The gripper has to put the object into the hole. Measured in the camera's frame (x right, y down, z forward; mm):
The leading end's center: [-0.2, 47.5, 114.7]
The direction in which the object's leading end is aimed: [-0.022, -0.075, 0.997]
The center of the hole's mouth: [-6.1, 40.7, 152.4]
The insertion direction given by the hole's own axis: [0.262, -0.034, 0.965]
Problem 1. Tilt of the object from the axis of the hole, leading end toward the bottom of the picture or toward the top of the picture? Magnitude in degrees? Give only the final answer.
up, 2°
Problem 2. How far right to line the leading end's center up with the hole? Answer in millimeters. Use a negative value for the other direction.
-15.6
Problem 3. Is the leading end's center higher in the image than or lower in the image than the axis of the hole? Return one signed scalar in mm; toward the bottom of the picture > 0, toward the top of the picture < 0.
+5.5
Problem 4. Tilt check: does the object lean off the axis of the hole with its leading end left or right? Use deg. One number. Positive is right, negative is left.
-16
